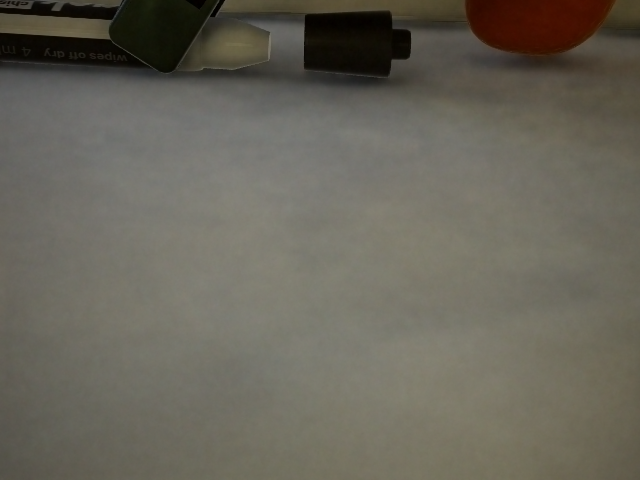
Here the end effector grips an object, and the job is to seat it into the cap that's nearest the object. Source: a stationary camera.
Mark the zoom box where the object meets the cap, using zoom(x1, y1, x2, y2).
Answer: zoom(170, 0, 320, 150)
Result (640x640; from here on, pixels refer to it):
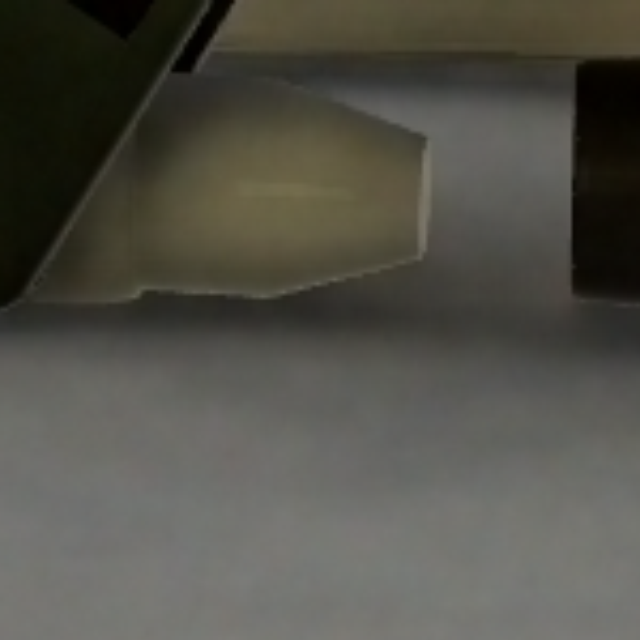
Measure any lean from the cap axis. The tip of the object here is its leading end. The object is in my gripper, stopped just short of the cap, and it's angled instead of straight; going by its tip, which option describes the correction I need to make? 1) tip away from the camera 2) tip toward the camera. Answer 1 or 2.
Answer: 1
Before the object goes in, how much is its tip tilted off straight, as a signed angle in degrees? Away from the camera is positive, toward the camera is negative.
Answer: -4°
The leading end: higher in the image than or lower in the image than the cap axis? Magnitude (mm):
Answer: Lower, 1 mm
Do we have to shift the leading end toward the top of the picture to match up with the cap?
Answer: Yes
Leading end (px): (425, 198)
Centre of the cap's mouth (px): (574, 180)
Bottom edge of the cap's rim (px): (571, 294)
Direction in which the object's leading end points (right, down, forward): [1.00, 0.07, -0.04]
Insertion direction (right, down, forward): [1.00, 0.02, 0.03]
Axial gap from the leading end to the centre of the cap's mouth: 10 mm
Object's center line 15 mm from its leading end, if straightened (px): (199, 192)
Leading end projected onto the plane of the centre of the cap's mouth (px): (571, 201)
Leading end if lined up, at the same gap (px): (424, 177)
